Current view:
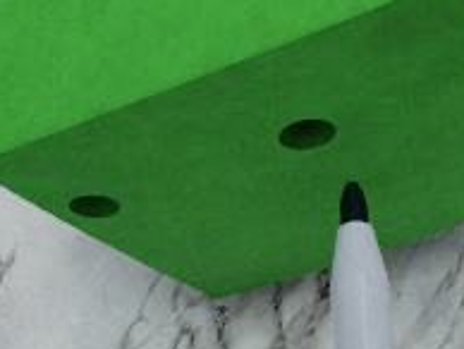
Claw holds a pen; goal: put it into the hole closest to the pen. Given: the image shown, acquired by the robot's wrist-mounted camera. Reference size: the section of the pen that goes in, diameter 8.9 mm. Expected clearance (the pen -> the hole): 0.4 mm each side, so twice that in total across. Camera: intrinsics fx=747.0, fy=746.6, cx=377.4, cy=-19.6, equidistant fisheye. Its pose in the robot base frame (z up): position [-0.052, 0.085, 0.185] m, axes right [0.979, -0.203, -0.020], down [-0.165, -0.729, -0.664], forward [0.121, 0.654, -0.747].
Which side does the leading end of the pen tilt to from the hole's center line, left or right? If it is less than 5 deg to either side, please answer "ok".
Right

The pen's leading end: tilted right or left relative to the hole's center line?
Right

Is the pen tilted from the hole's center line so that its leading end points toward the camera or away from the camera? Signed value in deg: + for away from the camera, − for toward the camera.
4

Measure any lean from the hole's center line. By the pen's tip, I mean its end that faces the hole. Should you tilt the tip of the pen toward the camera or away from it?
toward

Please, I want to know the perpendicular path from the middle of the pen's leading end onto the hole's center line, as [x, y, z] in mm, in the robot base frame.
[-5.7, 0.0, 1.6]

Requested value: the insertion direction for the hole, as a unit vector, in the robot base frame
[0.00, 1.00, 0.00]

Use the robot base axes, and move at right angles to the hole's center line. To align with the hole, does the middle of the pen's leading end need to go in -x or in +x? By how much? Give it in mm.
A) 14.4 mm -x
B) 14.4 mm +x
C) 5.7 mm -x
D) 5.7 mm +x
C

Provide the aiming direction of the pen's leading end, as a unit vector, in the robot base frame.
[0.12, 0.99, -0.07]

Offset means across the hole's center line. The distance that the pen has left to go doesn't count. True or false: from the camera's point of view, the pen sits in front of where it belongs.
False
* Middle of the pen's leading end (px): (351, 181)
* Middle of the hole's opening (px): (307, 135)
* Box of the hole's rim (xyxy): [278, 119, 335, 149]
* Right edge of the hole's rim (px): (336, 129)
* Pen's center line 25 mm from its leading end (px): (362, 325)
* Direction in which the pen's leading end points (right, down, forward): [-0.08, -0.69, 0.71]
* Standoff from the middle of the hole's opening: 9.2 mm
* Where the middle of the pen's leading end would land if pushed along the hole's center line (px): (341, 133)
